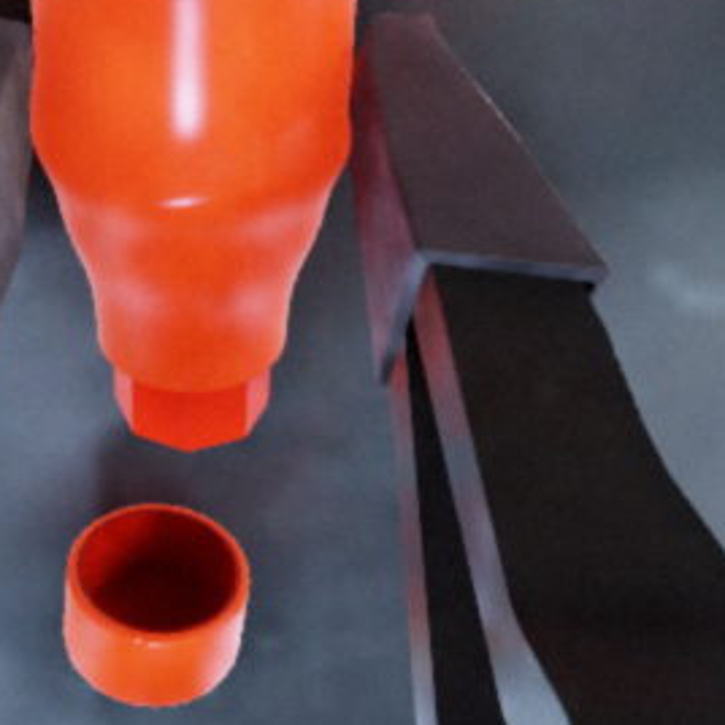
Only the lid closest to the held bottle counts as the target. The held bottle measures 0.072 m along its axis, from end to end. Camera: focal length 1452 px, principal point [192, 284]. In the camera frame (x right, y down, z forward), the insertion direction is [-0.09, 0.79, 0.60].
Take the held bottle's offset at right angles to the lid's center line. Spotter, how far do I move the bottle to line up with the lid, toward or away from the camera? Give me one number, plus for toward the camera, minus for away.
+4.3 mm
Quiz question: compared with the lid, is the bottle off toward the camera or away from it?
Away from it
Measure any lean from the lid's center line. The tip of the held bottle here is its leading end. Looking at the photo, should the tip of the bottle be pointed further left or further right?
It should be pointed further left.
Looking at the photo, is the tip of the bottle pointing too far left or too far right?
It's pointing too far right.
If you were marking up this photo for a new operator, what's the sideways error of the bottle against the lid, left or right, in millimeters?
Right, 1.4 mm
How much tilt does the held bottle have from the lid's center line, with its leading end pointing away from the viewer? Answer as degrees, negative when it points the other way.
-1
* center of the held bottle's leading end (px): [191, 399]
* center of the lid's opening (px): [159, 568]
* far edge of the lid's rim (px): [165, 511]
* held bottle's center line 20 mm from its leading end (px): [192, 242]
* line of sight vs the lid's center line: 42°
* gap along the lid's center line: 21.4 mm
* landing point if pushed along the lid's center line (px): [174, 540]
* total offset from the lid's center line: 4.5 mm
